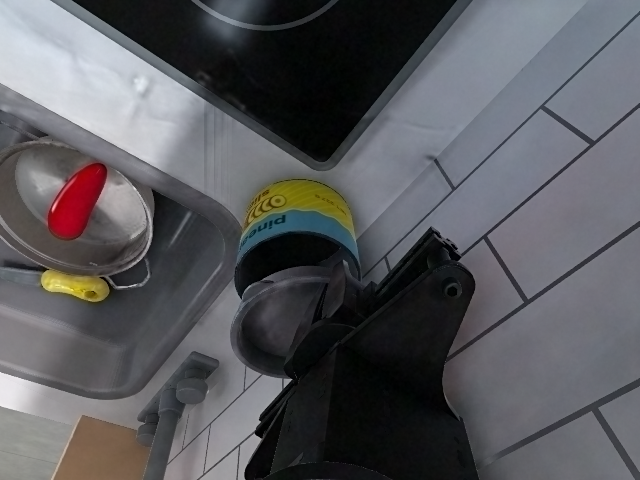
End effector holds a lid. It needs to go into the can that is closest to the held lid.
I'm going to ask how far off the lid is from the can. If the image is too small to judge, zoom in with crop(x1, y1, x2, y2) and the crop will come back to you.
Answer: crop(210, 180, 410, 380)
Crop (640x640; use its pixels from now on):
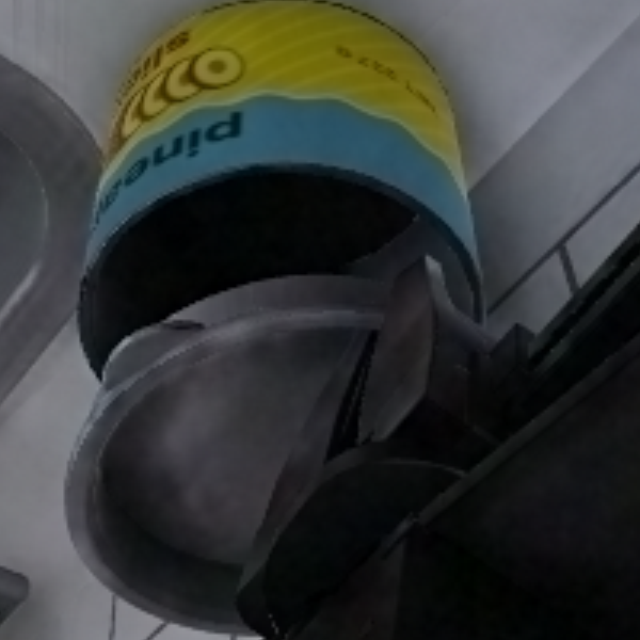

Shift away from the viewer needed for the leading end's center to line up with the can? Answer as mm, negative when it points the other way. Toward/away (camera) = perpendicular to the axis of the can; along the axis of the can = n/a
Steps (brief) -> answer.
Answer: Leading end at [290, 430], can at [283, 327]
Gap along the axis ≈ 18.8 mm
Pushed straight in, it lands at [289, 341]
Its miss has a component of 13.9 px away from the viewer
Scale that way ≈ 4.62 px/mm
Offset = 13.9 / 4.62 = 3.0 mm
Answer: -3.0

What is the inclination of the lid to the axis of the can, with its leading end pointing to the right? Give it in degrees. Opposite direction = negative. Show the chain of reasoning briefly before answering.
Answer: Leading end at [290, 430]
10 mm back along its center line: [300, 480]
If it were straight, that would be at [290, 482]
The difference has a component of 10.5 px to the right
At about 7.08 px/mm, that's 10.5 / 7.08 = 1.5 mm
Its back end leans asin(1.5 / 10) = 9° that way, so its leading end points to the left
Answer: -9

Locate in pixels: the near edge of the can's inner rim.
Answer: [282, 172]

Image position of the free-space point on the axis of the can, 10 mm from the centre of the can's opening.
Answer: [283, 373]

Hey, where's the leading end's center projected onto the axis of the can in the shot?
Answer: [283, 416]
